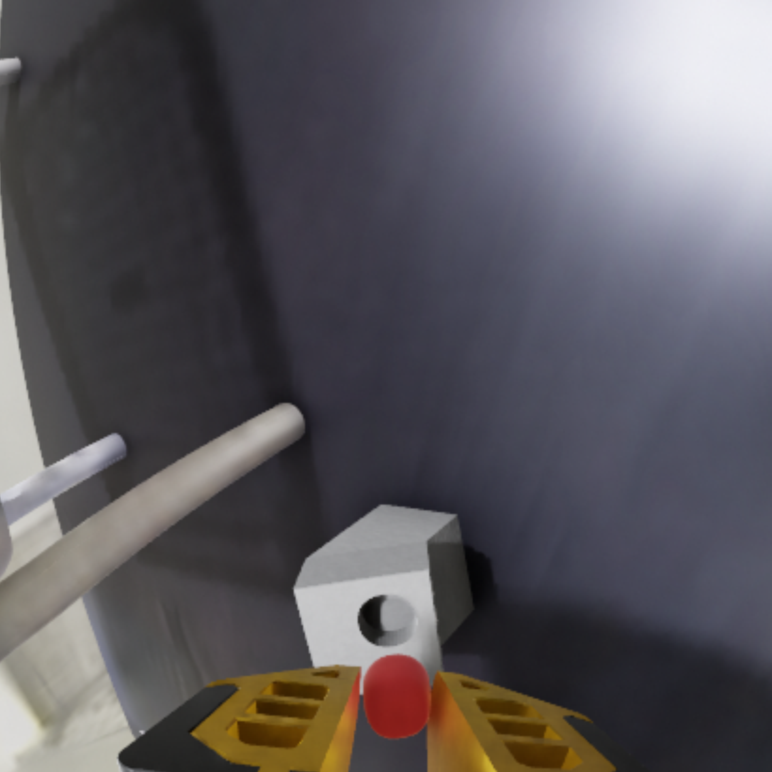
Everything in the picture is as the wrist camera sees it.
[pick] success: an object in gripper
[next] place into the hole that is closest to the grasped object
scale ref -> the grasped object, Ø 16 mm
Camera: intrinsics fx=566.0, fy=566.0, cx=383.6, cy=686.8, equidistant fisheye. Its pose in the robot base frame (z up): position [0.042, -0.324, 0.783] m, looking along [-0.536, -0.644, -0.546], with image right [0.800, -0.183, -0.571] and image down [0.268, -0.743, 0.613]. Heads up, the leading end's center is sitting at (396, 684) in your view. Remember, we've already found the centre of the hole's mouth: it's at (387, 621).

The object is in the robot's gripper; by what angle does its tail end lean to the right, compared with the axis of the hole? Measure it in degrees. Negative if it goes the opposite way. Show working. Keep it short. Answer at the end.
Leading end at (396, 684)
10 mm back along its center line: (396, 701)
If it were straight, that would be at (396, 708)
The difference has a component of 0.6 px to the right
At about 4.41 px/mm, that's 0.6 / 4.41 = 0.1 mm
Its tail end leans asin(0.1 / 10) = 1° that way, so its leading end points to the left
=> 1
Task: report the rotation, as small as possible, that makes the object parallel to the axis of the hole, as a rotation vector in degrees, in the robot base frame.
[9, -3, -6]
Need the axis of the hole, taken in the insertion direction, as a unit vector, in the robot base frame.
[-0.57, -0.12, -0.81]
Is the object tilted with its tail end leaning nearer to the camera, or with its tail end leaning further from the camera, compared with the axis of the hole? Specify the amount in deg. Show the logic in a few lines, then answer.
If it were straight, the object would be seen about 34° from end-on
It's seen about 23° from end-on
Its tail end leans 34 - 23 = 11° nearer to the camera, so its leading end points further from the camera
=> Nearer, 11°
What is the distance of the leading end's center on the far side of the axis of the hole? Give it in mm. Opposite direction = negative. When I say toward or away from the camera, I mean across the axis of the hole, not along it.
-0.4
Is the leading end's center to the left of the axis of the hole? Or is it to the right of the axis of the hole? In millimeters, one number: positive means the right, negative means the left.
3.0
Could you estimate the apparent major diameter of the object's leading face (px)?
67 px
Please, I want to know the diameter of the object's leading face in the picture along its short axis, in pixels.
61 px
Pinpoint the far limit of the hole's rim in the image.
(386, 647)
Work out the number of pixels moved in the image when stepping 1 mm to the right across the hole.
3.4
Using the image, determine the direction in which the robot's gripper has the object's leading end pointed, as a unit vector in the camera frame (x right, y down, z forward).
[0.01, -0.39, 0.92]
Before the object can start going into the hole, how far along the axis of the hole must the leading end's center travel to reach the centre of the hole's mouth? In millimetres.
33.7 mm
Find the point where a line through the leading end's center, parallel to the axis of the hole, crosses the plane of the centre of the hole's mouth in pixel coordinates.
(397, 620)
